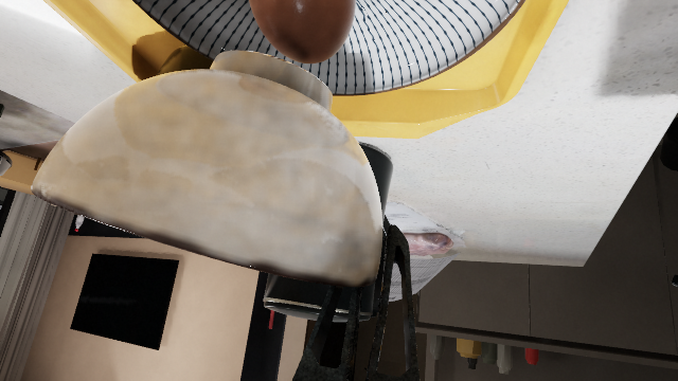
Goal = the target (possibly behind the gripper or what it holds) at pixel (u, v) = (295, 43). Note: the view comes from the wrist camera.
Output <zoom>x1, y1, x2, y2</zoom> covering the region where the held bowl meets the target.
<zoom>60, 0, 360, 300</zoom>
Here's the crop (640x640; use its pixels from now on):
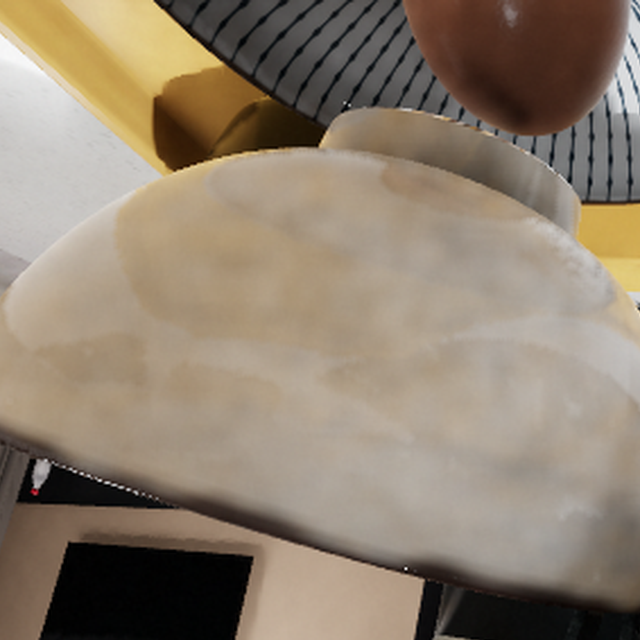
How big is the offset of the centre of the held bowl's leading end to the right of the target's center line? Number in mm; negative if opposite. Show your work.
Leading end at (459, 171), target at (501, 92)
Gap along the axis ≈ 15.1 mm
Pushed straight on, it lands at (472, 101)
Its miss has a component of 27.0 px left
Scale that way ≈ 5.48 px/mm
Offset = 27.0 / 5.48 = 4.9 mm
So: -4.9
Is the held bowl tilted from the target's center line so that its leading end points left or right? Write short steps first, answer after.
Leading end at (459, 171)
50 mm back along its center line: (385, 435)
If it were straight, that would be at (410, 433)
The difference has a component of 25.7 px left
At about 6.0 px/mm, that's 25.7 / 6.0 = 4.3 mm
Its rear end leans asin(4.3 / 50) = 5° that way, so its leading end points right
So: right
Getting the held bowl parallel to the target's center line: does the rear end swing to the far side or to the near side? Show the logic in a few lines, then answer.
If it were straight, the held bowl would be seen about 59° from end-on
It's seen about 71° from end-on
Its rear end leans 71 - 59 = 12° to the far side, so its leading end points to the near side
So: near side
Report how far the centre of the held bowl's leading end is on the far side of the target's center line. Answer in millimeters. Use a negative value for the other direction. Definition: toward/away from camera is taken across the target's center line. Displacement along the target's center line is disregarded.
4.7
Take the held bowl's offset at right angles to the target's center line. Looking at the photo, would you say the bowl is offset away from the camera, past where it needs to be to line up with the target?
Yes
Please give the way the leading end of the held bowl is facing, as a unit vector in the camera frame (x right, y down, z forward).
[0.24, -0.96, 0.11]
